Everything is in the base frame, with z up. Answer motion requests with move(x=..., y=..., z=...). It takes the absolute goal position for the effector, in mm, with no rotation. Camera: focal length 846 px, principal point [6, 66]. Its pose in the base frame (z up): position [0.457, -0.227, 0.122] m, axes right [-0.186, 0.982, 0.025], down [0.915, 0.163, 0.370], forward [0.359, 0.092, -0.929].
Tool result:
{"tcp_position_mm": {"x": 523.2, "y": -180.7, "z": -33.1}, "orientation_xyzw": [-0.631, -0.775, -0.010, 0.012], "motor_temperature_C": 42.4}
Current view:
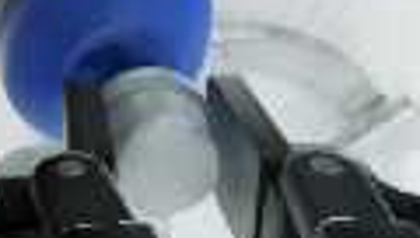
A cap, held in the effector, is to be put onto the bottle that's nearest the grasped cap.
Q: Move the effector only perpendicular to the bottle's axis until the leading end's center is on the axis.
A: move(x=520.3, y=-186.6, z=-33.1)
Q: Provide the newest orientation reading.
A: [-0.631, -0.775, -0.010, 0.012]
